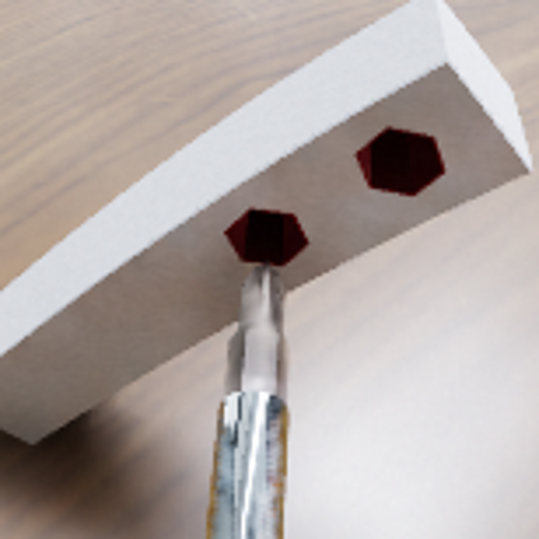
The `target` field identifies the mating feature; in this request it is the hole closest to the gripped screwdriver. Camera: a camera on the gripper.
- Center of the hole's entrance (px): (267, 238)
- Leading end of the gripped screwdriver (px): (265, 267)
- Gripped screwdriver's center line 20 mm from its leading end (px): (256, 381)
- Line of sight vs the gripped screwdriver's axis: 44°
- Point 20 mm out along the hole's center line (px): (258, 347)
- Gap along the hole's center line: 3.7 mm
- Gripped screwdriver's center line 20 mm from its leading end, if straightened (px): (257, 381)
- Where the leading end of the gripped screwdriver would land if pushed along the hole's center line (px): (267, 249)
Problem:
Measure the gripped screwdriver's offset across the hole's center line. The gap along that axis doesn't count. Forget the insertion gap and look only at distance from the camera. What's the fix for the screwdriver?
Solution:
Move it toward the camera.
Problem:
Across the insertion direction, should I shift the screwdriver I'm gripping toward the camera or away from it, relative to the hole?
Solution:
I should shift it toward the camera.
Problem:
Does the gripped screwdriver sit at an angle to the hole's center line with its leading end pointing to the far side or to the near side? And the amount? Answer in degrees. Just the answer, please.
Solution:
0°
